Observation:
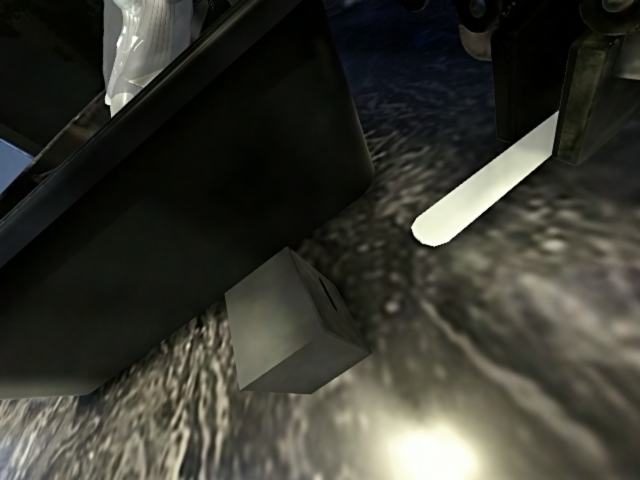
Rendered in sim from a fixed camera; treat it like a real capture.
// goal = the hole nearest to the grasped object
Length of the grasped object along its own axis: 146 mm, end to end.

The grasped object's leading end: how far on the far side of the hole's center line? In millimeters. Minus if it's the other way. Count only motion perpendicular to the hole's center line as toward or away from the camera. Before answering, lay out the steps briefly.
Leading end at (418, 240), hole at (327, 293)
Gap along the axis ≈ 33.0 mm
Pushed straight in, it lands at (333, 300)
Its miss has a component of 0.6 px to the far side
Scale that way ≈ 0.66 px/mm
Offset = 0.6 / 0.66 = 0.9 mm
Answer: 0.9
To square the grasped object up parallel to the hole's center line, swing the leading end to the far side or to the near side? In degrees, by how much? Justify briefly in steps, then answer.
If it were straight, the grasped object would be seen about 101° from end-on
It's seen about 105° from end-on
Its rear end leans 105 - 101 = 4° to the far side, so its leading end points to the near side
Answer: 4° to the far side
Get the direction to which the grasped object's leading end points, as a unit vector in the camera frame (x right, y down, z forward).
[-0.76, 0.65, 0.03]
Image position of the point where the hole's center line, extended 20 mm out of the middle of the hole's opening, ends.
(378, 256)
